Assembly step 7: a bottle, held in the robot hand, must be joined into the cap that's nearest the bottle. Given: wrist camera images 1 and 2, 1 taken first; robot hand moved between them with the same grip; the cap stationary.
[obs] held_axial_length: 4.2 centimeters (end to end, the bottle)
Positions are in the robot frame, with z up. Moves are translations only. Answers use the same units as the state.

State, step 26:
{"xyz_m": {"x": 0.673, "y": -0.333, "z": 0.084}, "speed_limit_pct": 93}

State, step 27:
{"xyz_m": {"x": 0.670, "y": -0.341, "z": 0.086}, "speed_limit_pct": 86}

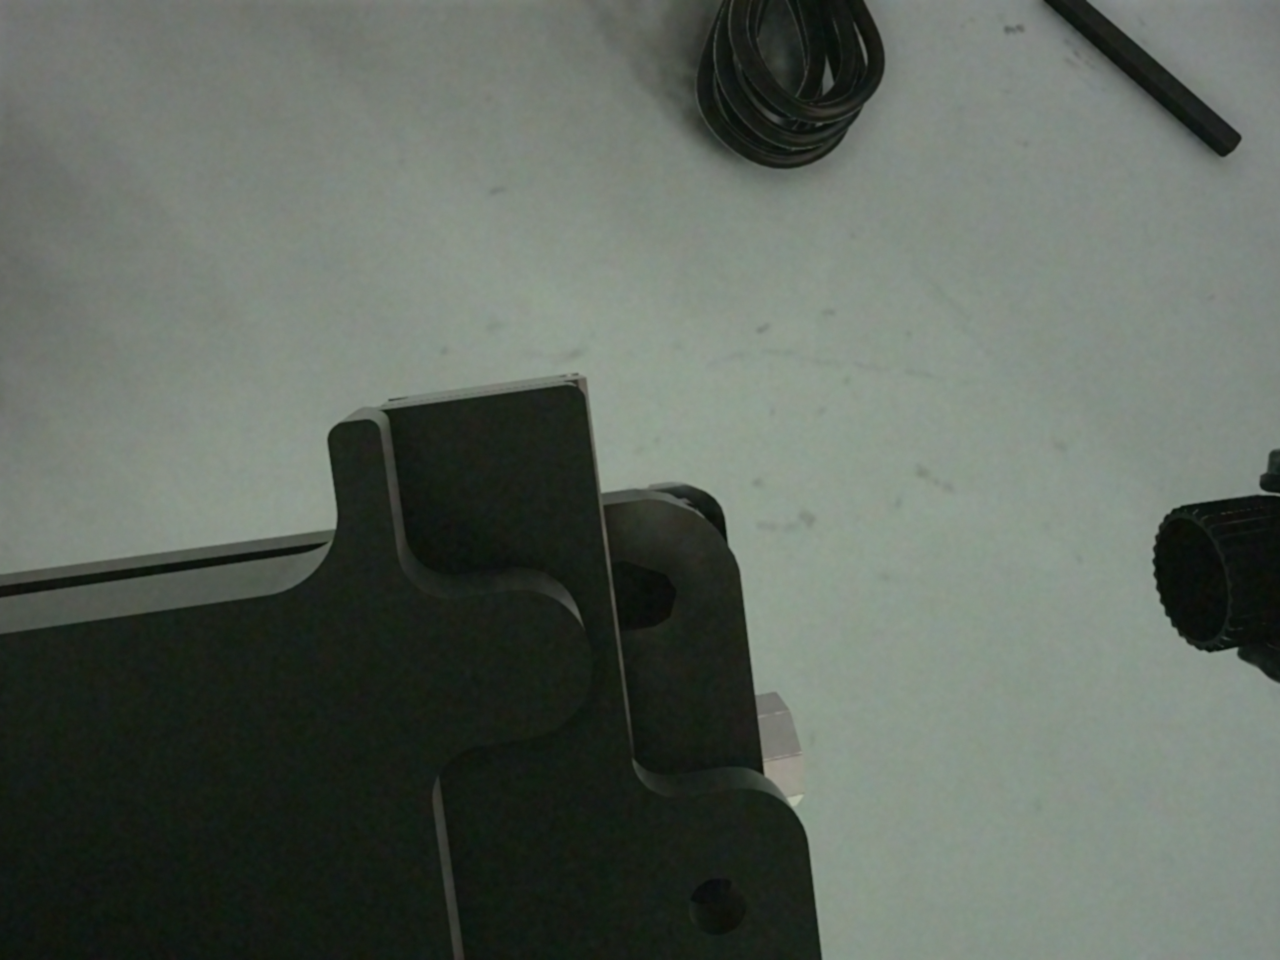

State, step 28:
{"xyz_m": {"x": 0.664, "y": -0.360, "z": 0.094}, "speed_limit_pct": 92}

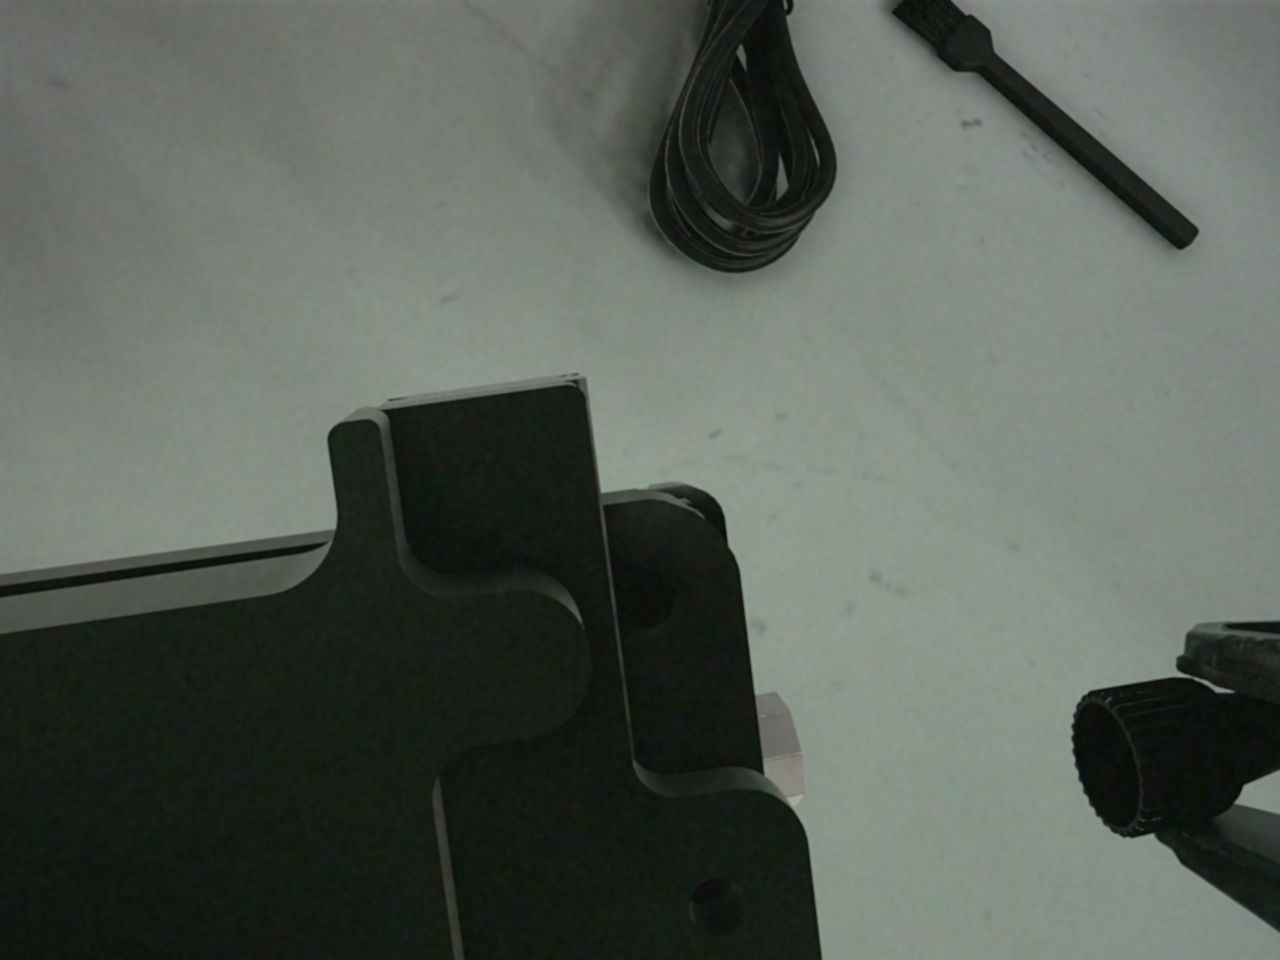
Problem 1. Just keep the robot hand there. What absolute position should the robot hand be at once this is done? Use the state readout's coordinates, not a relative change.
{"x": 0.664, "y": -0.360, "z": 0.094}
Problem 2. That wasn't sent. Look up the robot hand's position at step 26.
{"x": 0.673, "y": -0.333, "z": 0.084}
